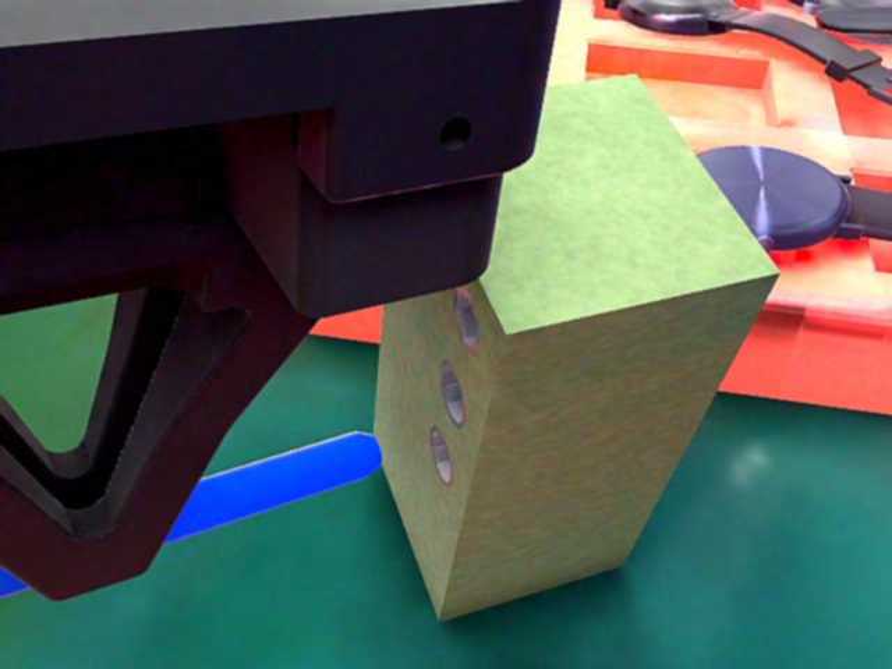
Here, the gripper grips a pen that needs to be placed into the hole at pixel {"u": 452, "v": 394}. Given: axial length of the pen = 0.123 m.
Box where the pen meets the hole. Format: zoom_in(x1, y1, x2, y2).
zoom_in(220, 210, 560, 550)
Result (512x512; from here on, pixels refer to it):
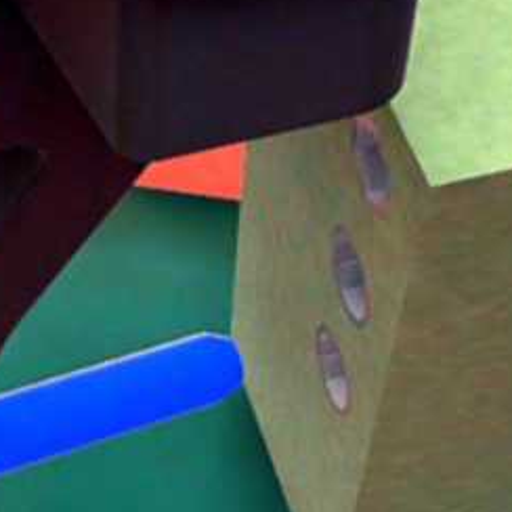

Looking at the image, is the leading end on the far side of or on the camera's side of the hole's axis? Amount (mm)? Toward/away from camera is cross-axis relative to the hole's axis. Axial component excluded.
far side, 9.9 mm

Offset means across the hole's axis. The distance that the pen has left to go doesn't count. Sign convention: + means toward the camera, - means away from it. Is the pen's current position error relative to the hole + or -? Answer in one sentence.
The error is -.

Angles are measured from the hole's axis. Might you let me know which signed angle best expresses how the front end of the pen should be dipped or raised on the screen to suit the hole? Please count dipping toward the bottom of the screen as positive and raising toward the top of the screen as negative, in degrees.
+3°

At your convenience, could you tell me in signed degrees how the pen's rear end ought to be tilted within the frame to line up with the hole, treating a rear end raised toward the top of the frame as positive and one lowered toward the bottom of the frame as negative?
+3°

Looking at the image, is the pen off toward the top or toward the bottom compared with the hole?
It's off toward the bottom of the image.

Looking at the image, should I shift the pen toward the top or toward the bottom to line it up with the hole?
Shift it toward the top of the image.

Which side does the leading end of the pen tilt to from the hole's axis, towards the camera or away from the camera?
away

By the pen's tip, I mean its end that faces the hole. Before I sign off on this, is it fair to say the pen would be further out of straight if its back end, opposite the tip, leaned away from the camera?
No

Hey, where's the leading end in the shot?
[232, 360]

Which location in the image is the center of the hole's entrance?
[349, 277]

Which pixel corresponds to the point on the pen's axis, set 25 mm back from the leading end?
[15, 430]

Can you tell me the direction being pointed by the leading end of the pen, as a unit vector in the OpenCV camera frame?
[0.87, -0.24, 0.42]

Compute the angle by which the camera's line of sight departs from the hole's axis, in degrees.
74°

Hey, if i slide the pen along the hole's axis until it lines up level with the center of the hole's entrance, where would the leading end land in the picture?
[338, 334]
